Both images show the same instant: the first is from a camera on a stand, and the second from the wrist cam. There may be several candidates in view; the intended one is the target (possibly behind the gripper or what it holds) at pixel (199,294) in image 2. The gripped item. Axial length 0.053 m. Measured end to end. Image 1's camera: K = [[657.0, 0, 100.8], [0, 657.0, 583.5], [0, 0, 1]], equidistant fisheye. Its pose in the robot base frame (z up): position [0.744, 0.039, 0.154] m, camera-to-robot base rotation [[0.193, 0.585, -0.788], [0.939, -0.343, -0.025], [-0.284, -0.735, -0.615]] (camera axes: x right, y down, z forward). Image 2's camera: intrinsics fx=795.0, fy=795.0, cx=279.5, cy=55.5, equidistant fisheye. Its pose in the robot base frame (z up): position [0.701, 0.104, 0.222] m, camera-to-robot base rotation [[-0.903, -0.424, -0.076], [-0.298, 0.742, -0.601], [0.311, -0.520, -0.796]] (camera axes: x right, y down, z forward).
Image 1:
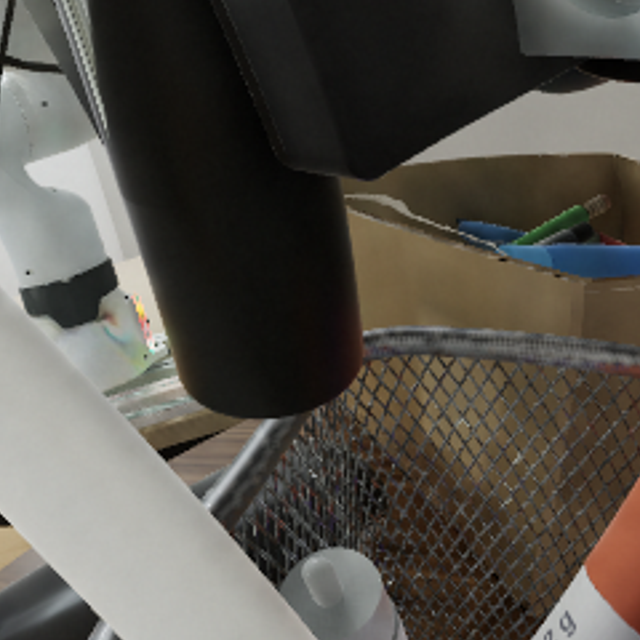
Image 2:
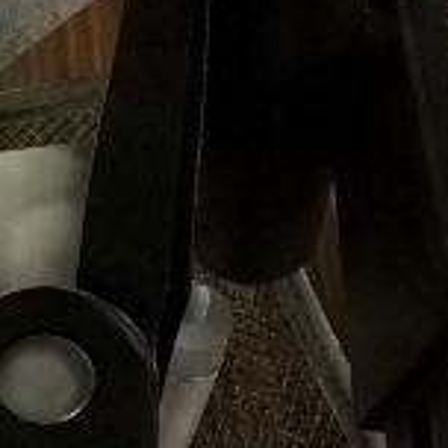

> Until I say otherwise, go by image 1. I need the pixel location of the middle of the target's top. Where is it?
(317, 562)
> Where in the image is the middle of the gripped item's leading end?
(270, 355)
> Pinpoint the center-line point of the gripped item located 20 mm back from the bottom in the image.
(227, 169)
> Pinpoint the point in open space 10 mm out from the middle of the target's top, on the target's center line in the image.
(310, 495)
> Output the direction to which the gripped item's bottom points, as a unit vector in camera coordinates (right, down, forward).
[0.32, 0.53, 0.79]
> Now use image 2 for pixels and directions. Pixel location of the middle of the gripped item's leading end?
(250, 221)
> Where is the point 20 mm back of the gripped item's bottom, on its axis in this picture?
(263, 127)
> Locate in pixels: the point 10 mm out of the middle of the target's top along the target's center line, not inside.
(214, 277)
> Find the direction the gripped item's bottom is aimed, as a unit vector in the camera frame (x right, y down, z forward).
[-0.11, 0.68, 0.72]
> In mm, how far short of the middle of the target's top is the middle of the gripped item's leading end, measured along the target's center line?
28 mm
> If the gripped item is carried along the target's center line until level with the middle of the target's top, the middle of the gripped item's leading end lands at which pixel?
(201, 280)
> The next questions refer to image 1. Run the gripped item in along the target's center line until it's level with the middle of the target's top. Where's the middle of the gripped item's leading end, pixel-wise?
(302, 570)
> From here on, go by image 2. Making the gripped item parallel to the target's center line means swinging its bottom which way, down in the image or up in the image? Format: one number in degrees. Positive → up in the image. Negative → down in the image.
10
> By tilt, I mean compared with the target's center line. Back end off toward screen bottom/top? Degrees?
Toward screen top, 10°
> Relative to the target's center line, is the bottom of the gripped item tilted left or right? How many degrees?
12° right
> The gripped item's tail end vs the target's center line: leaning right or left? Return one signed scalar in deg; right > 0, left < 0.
-12
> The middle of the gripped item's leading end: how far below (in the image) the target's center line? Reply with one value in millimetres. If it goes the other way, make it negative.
-2
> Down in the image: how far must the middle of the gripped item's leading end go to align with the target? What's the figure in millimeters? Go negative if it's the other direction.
2
